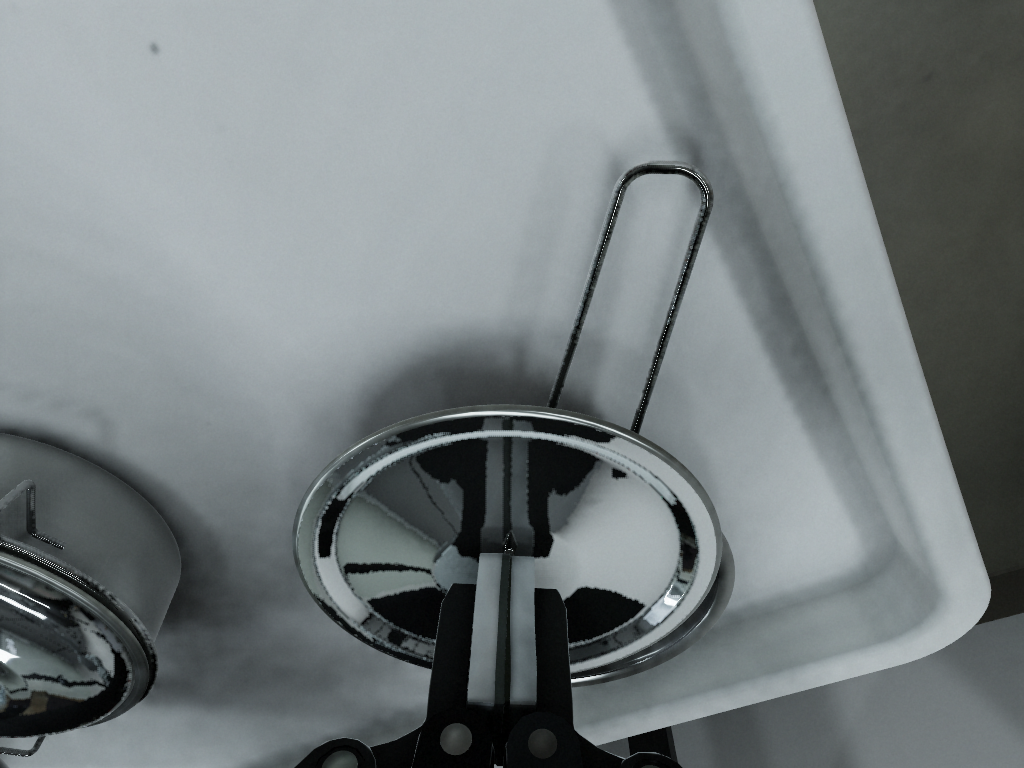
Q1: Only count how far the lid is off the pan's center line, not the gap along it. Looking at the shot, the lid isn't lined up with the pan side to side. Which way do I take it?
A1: Right
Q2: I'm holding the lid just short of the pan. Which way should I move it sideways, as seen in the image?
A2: Right.
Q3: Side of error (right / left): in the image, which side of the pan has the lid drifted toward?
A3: Left
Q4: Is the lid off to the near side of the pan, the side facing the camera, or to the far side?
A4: near
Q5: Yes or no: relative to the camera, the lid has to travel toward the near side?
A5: No
